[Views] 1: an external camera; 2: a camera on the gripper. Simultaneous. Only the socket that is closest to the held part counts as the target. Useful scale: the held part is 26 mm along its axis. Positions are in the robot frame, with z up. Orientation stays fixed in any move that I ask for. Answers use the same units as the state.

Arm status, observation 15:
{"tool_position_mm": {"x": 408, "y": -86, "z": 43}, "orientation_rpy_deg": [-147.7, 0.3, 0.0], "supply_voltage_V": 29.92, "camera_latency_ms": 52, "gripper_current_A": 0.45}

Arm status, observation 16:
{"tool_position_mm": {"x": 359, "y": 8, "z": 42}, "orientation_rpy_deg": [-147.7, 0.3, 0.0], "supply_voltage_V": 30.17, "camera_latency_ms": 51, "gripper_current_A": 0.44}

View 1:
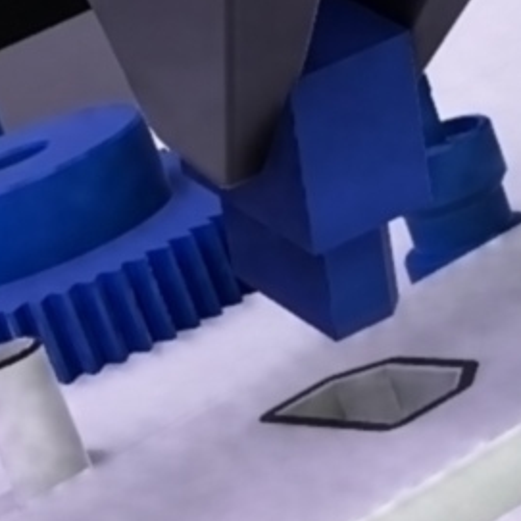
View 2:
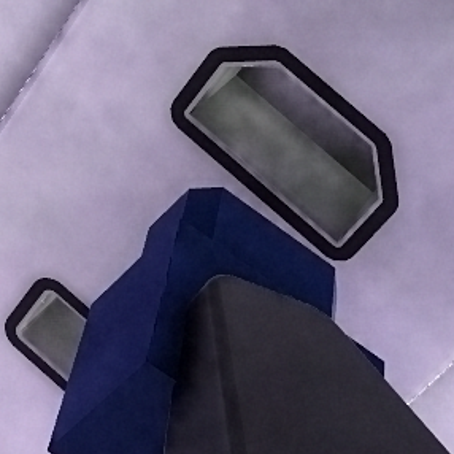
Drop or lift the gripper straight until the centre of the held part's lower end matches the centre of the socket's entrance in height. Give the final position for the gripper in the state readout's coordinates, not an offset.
{"x": 359, "y": 8, "z": 30}
